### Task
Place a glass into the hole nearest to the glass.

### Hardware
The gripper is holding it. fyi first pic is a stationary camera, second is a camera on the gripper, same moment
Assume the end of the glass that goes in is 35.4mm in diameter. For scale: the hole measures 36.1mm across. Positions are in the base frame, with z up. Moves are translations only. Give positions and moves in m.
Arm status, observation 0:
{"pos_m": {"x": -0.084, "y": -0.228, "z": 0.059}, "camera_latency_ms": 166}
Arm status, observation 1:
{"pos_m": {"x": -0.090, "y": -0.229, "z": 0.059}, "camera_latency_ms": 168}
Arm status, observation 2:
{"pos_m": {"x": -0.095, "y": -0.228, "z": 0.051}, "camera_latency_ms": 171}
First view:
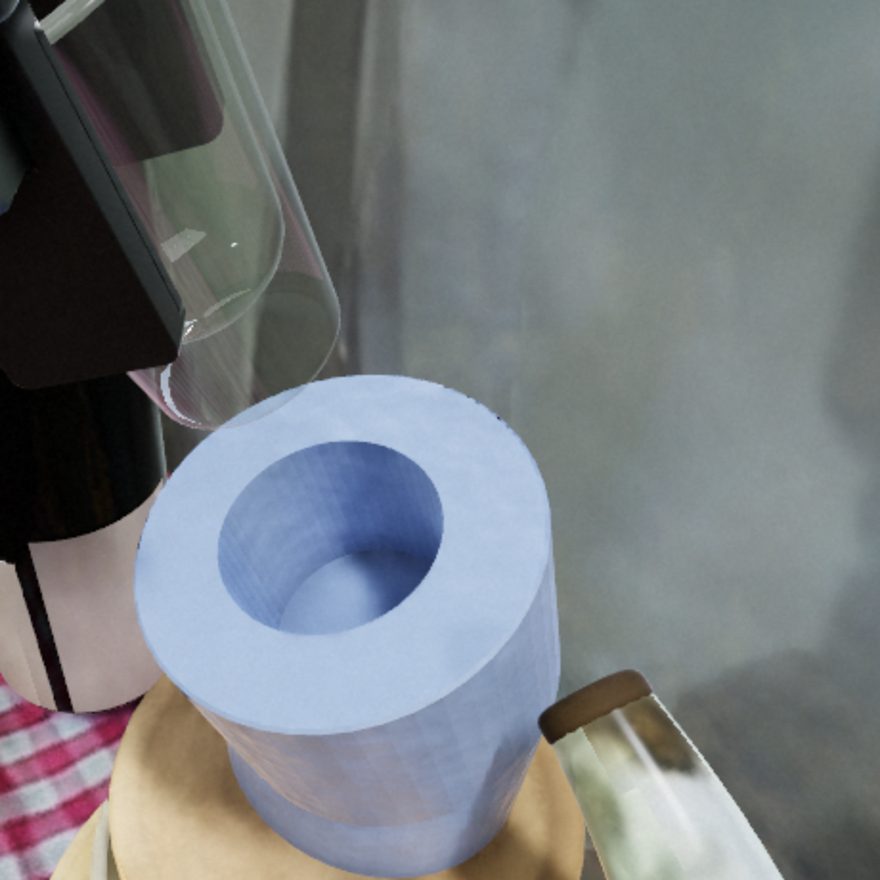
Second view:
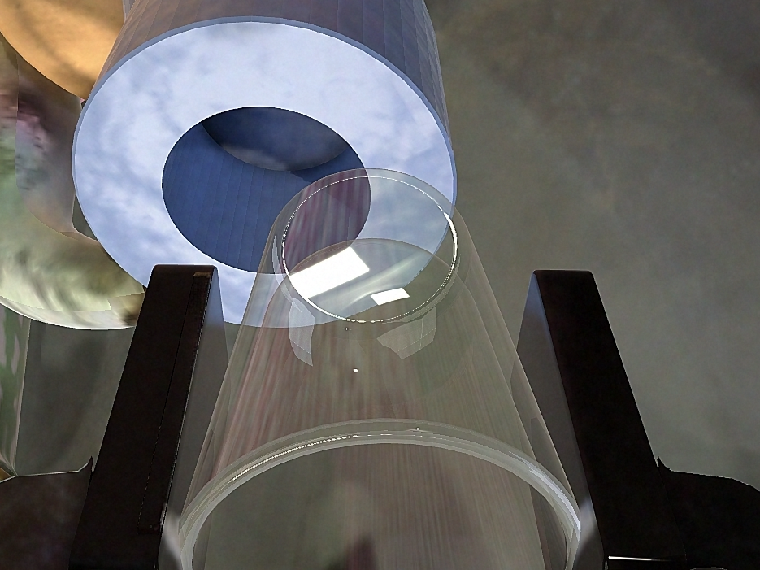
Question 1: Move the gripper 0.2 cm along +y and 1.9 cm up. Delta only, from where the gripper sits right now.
{"x": 0.000, "y": 0.002, "z": 0.019}
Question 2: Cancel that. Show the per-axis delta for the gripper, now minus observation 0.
{"x": -0.011, "y": 0.000, "z": -0.008}
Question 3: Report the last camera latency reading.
171 ms
